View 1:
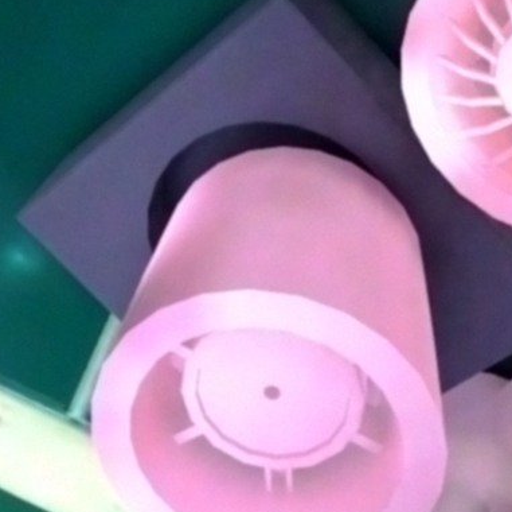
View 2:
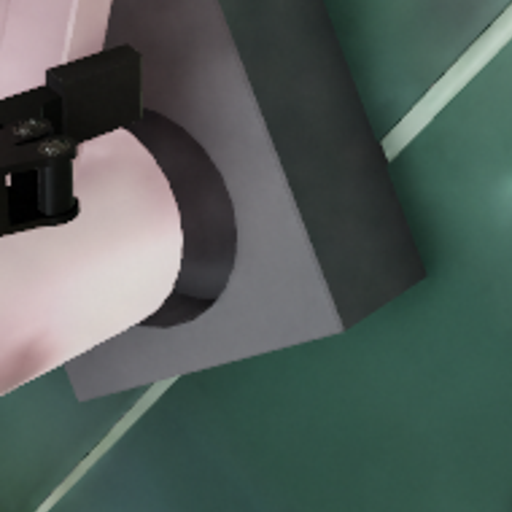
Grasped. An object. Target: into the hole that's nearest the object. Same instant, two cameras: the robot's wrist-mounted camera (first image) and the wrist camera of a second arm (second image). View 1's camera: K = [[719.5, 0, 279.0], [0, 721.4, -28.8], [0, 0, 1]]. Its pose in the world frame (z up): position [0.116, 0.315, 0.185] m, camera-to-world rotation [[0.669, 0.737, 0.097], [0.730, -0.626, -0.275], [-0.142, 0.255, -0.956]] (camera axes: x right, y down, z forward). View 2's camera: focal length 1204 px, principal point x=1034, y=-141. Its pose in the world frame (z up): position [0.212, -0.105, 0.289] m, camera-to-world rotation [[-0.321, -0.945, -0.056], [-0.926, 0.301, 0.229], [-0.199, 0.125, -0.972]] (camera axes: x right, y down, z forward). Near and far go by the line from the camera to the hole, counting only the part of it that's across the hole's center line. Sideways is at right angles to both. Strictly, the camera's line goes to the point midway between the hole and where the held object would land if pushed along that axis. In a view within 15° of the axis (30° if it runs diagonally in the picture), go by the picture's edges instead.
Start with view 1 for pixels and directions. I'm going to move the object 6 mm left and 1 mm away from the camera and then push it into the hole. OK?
Yes. It's already straight, so go ahead.
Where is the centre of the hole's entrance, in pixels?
x=271, y=239
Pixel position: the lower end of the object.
x=292, y=264
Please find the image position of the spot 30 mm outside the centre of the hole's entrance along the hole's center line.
x=249, y=328
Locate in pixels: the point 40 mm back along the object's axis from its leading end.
x=270, y=406
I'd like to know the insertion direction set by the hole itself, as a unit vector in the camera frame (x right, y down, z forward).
[0.14, -0.25, 0.96]
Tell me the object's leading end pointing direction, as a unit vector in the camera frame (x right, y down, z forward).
[0.12, -0.25, 0.96]
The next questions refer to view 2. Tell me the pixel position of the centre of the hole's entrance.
x=137, y=217
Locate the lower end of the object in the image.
x=89, y=219
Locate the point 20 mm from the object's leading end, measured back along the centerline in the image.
x=10, y=252
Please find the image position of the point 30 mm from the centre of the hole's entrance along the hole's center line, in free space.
x=25, y=267
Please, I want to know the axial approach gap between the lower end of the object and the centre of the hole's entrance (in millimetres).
8 mm
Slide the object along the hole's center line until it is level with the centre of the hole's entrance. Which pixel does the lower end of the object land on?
x=119, y=207
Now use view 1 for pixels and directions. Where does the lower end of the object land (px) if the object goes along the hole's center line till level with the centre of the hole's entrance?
x=296, y=241
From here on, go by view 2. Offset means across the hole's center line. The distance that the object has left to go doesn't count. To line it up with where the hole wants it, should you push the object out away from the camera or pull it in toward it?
Pull in
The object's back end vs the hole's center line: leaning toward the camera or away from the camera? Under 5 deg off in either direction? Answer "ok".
ok
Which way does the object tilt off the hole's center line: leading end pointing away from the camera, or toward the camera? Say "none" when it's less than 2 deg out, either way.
none
